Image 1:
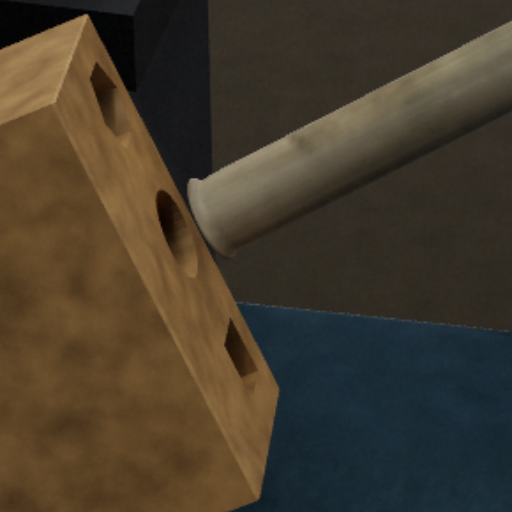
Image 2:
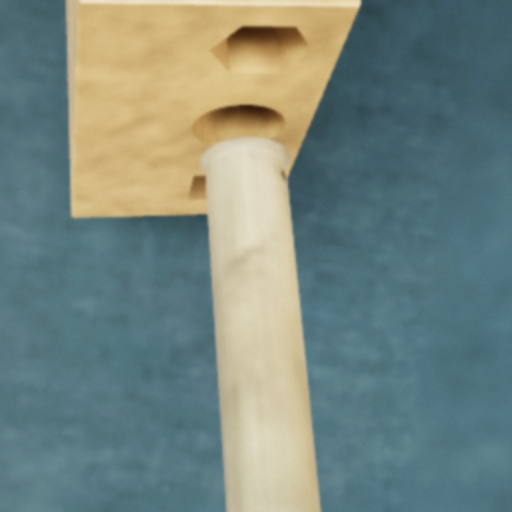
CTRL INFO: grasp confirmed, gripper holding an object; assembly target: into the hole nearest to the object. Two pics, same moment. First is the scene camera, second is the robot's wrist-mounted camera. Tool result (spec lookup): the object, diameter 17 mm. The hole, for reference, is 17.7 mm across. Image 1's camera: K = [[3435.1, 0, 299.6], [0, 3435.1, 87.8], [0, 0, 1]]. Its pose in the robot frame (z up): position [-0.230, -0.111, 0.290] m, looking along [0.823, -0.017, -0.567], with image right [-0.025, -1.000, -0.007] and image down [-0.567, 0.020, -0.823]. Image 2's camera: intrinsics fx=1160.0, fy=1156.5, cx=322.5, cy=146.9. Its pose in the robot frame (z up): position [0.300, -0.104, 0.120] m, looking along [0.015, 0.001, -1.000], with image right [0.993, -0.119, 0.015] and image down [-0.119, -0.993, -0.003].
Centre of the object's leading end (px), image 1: (211, 219)
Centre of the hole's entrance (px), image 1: (177, 233)
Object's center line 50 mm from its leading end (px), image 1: (441, 103)
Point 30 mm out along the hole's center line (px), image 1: (321, 176)
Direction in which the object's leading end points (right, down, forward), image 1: [-0.85, 0.44, 0.28]
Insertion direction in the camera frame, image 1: [-0.90, 0.36, 0.22]
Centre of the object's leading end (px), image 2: (245, 160)
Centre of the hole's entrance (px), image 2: (238, 126)
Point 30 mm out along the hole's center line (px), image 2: (252, 276)
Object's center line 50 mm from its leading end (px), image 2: (265, 419)
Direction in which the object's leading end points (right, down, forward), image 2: [-0.10, -0.85, 0.52]
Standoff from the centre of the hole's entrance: 0.0071 m
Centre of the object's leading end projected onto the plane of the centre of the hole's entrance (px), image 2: (241, 126)
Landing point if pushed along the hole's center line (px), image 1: (177, 232)

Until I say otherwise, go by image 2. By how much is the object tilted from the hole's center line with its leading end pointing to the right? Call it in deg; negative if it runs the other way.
+1

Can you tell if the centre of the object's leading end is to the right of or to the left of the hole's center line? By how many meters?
Right, 0.0006 m

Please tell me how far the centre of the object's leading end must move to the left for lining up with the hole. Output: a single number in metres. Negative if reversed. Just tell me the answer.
+0.0006

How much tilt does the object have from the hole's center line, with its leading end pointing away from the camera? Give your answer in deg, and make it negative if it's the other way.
+6

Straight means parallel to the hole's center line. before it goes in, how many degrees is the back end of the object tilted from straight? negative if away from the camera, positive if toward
+6°

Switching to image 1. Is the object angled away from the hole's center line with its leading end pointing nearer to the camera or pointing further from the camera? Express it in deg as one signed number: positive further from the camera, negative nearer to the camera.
+4

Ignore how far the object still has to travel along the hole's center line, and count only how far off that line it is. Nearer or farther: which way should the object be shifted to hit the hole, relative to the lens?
Nearer

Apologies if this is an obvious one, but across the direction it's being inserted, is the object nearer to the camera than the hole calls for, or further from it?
further
